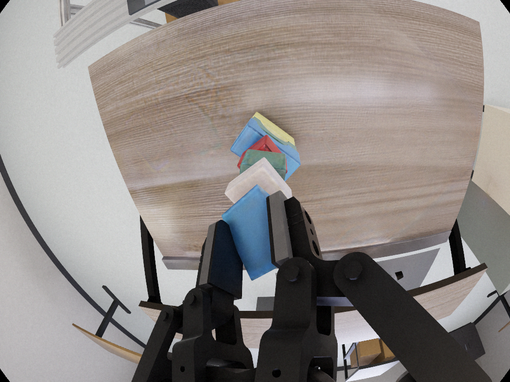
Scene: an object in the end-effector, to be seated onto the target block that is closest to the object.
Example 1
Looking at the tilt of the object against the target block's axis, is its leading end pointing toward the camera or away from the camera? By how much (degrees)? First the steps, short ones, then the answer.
If it were straight, the object would be seen about 38° from end-on
It's seen about 38° from end-on
Its back end leans 38 - 38 = 0°
Final answer: 0°
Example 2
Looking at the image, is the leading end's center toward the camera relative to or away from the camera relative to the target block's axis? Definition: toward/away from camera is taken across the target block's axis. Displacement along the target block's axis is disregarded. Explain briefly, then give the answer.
Leading end at x=257, y=215, target block at x=257, y=197
Gap along the axis ≈ 13.3 mm
Pushed straight on, it lands at x=259, y=202
Its miss has a component of 4.3 px away from the camera
Scale that way ≈ 1.4 px/mm
Offset = 4.3 / 1.4 = 3.1 mm
Final answer: Away
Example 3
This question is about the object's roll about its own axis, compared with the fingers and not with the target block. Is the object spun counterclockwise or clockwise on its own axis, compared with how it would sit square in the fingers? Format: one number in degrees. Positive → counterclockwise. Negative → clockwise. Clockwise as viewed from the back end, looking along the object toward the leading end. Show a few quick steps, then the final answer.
Across its leading end, its midline runs from x=238, y=199 to x=275, y=230
Square in the fingers, that would run from x=242, y=196 to x=271, y=232
So it's rolled about 13° counterclockwise
Final answer: 13
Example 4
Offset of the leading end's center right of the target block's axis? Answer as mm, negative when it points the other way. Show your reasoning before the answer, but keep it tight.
Leading end at x=257, y=215, target block at x=257, y=197
Gap along the axis ≈ 13.3 mm
Pushed straight on, it lands at x=259, y=202
Its miss has a component of 2.5 px right
Scale that way ≈ 1.68 px/mm
Offset = 2.5 / 1.68 = 1.5 mm
Final answer: 1.5
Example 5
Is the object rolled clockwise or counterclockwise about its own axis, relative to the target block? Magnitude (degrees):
6° counterclockwise
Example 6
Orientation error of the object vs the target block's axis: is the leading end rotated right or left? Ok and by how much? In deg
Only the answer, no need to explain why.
0°
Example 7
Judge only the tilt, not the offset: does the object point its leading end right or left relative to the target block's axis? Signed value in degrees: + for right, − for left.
0
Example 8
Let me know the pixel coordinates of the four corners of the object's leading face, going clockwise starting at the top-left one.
x=221, y=214, x=257, y=183, x=294, y=216, x=257, y=242
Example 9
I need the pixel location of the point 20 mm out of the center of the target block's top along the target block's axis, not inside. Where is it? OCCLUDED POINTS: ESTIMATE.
x=254, y=218
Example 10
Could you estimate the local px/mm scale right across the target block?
1.7
